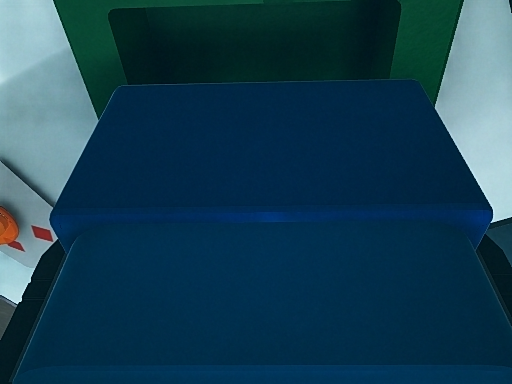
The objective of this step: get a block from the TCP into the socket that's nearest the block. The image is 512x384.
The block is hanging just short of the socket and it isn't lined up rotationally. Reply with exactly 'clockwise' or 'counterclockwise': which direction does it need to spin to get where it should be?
counterclockwise

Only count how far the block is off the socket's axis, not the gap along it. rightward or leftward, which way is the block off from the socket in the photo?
rightward

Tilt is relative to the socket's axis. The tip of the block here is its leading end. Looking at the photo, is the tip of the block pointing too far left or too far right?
It's pointing too far left.

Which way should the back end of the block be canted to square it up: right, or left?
It should be canted left.

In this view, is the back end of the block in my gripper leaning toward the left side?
No

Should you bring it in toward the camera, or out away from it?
In toward the camera

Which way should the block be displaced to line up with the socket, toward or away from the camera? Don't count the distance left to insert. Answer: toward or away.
toward
